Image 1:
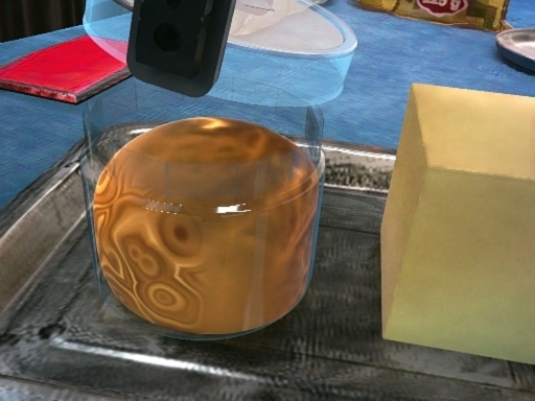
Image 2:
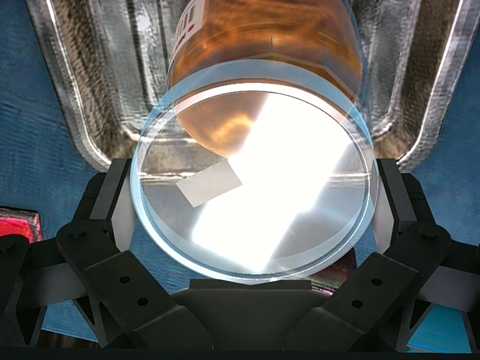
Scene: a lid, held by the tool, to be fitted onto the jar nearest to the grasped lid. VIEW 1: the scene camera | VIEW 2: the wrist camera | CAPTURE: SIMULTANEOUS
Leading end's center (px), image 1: [219, 45]
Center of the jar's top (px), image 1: [205, 112]
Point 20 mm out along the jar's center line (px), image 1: [205, 52]
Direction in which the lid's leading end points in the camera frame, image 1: [-0.27, 0.81, 0.52]
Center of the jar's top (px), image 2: [267, 138]
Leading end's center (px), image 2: [254, 171]
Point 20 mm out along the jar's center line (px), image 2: [267, 175]
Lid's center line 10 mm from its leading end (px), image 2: [253, 187]
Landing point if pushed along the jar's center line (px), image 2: [254, 131]
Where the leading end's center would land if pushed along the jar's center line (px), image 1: [218, 108]
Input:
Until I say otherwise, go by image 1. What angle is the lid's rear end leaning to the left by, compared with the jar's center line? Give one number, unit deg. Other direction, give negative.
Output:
-12
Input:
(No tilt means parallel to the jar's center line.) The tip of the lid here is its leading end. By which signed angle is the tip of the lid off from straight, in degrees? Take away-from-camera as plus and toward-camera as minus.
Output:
+2°
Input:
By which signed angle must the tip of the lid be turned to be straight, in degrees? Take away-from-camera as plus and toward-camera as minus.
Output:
-2°
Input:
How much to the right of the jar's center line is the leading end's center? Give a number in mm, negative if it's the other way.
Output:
+4.4
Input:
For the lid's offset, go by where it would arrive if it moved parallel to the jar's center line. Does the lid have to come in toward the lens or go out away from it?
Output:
in
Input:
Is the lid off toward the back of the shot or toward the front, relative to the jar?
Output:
Toward the back
